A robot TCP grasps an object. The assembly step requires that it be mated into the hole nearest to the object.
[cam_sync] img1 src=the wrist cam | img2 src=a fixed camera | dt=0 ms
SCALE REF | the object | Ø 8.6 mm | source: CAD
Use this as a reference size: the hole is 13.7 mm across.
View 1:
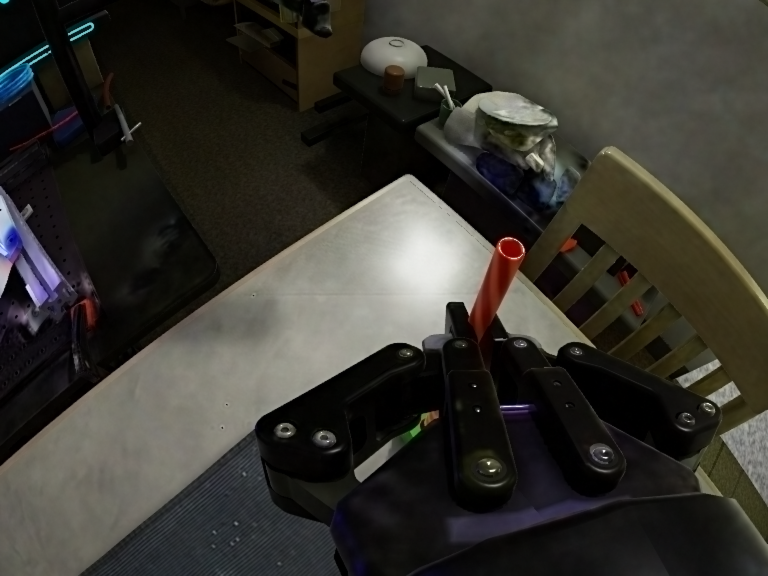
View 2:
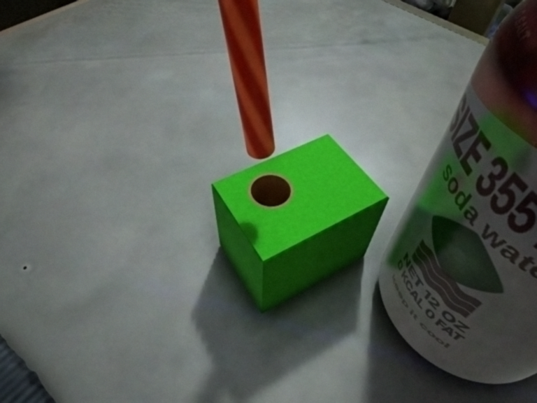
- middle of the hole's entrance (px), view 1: x=427, y=425
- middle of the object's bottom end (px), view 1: x=429, y=423
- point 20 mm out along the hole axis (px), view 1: x=433, y=422
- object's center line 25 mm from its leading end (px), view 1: x=432, y=416
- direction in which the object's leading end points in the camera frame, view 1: [0.00, 0.52, 0.85]
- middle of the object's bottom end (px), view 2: x=261, y=150
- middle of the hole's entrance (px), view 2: x=270, y=190
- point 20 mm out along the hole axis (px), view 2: x=272, y=149
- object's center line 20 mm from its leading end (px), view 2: x=252, y=94
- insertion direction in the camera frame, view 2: [-0.02, 0.59, 0.80]
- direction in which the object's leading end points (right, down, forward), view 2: [0.10, 0.64, 0.76]
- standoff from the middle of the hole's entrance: 20.8 mm
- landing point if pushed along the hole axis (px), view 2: x=260, y=192
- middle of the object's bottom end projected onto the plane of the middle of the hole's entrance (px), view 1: x=423, y=426
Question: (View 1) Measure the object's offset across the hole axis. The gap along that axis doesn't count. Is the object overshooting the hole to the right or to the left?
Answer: left
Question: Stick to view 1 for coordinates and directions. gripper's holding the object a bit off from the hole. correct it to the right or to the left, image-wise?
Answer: to the right
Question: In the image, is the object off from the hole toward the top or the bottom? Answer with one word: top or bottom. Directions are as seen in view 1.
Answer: bottom
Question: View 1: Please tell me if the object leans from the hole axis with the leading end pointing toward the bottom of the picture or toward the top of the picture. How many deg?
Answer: 4 degrees down
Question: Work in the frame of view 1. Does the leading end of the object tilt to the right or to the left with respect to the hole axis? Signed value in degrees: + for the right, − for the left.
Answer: 7
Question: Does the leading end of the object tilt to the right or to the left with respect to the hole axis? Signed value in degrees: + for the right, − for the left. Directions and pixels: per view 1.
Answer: 7
